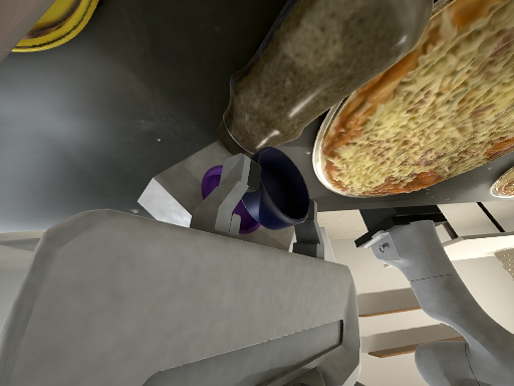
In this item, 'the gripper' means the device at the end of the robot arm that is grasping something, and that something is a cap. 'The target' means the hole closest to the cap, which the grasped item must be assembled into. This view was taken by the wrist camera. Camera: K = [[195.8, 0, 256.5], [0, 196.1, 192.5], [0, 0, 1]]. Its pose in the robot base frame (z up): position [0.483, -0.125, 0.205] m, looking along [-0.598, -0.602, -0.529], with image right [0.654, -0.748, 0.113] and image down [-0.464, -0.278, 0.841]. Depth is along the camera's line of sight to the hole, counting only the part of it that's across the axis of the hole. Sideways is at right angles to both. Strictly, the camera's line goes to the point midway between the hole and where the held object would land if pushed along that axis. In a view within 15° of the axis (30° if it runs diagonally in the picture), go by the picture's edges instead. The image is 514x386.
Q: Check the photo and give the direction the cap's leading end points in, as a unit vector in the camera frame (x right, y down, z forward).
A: [-0.69, 0.38, 0.61]
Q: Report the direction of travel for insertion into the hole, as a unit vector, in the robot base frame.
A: [-1.00, 0.00, 0.00]
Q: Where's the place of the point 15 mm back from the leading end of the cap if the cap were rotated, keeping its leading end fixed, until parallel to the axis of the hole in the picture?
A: (280, 183)
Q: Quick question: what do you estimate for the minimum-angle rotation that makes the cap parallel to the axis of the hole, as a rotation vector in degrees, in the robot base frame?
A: [0, 4, 2]
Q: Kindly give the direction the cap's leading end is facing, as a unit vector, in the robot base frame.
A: [-1.00, 0.04, -0.08]
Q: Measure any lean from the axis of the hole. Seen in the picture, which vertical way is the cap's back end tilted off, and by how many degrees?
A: Down, 5°
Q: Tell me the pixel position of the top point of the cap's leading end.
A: (245, 161)
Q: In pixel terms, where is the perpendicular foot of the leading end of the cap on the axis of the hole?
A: (261, 178)
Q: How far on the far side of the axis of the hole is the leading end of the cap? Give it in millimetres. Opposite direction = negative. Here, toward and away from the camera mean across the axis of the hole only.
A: -7.3
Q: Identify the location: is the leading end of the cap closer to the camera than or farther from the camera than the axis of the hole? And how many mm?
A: 7.3 mm closer
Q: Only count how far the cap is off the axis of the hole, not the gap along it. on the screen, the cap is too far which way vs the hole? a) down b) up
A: a
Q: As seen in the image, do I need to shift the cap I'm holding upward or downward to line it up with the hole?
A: upward
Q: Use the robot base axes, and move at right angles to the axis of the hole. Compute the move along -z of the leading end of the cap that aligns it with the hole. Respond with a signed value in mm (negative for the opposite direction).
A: 13.5
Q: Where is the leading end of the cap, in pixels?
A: (265, 193)
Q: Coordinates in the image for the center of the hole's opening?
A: (236, 197)
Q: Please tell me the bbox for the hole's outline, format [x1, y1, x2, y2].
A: [204, 167, 261, 230]
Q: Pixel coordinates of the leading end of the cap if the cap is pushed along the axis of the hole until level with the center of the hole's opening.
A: (239, 211)
